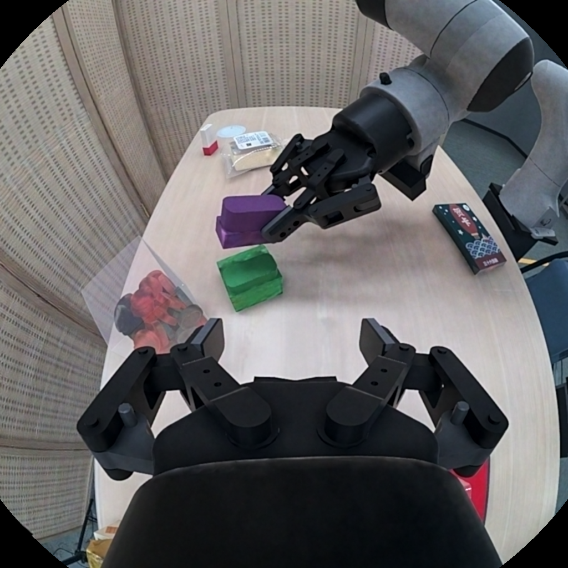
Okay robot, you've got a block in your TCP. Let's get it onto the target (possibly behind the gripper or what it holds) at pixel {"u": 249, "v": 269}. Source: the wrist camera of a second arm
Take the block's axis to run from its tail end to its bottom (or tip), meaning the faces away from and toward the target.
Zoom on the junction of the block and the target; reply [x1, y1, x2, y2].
[140, 160, 280, 300]
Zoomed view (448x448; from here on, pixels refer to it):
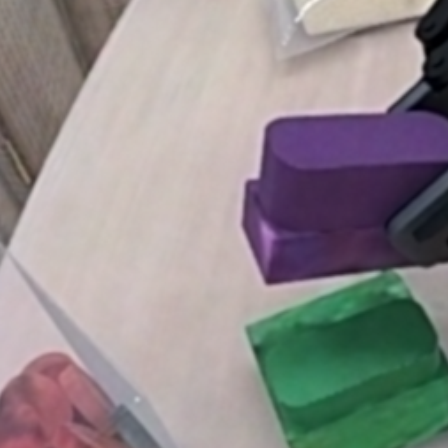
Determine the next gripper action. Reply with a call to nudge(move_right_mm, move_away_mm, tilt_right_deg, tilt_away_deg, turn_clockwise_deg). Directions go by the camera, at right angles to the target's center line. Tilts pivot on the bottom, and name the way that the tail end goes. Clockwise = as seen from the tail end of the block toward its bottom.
nudge(-6.3, -18.2, -17, -8, 0)
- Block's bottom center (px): (348, 242)
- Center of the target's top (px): (350, 349)
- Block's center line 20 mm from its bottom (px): (359, 191)
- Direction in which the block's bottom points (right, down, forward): [-0.25, 0.65, 0.72]
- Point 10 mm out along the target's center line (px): (346, 332)
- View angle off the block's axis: 53 degrees
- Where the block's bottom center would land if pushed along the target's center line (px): (360, 303)
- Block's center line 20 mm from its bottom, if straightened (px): (340, 198)
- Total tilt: 19 degrees
